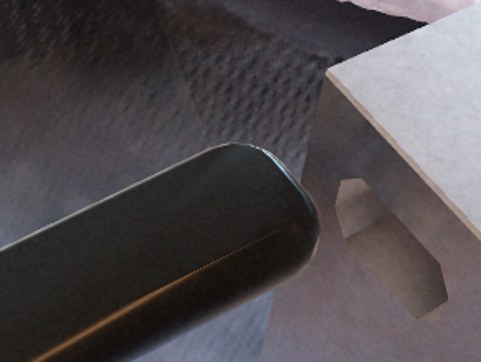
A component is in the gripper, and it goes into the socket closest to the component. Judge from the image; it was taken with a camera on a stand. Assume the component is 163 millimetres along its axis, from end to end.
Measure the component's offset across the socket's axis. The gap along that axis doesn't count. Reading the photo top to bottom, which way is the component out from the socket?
Toward the top

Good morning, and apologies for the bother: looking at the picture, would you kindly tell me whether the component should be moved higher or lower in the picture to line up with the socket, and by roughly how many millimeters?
Lower, by 11.4 mm

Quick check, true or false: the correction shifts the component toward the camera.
True

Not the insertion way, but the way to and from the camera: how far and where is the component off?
7.5 mm too far from the camera

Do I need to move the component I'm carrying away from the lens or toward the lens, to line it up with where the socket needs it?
I need to move it toward the lens.

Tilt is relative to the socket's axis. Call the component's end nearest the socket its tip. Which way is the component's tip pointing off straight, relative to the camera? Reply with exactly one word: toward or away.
toward

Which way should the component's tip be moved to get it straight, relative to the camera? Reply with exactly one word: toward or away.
away

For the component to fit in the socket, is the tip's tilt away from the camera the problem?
No
